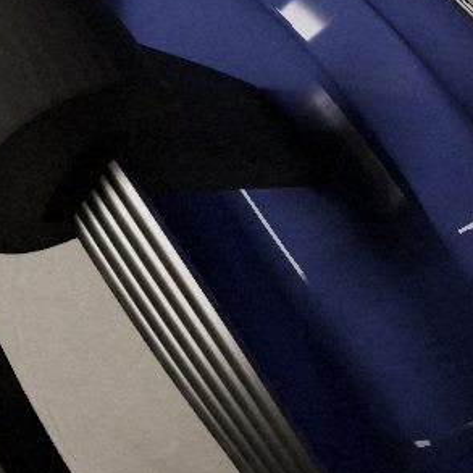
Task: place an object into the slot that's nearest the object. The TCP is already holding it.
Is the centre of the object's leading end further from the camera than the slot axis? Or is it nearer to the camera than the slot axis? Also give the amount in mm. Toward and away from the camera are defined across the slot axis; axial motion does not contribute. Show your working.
Leading end at (89, 188), slot at (79, 179)
Gap along the axis ≈ 1.7 mm
Pushed straight in, it lands at (84, 179)
Its miss has a component of 2.6 px further from the camera
Scale that way ≈ 3.5 px/mm
Offset = 2.6 / 3.5 = 0.7 mm
Answer: Further, 0.7 mm

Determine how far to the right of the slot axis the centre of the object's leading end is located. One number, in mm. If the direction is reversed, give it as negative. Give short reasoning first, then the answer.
Leading end at (89, 188), slot at (79, 179)
Gap along the axis ≈ 1.7 mm
Pushed straight in, it lands at (84, 179)
Its miss has a component of 4.2 px to the right
Scale that way ≈ 7.09 px/mm
Offset = 4.2 / 7.09 = 0.6 mm
Answer: 0.6

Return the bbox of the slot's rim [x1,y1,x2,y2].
[41, 131, 128, 222]
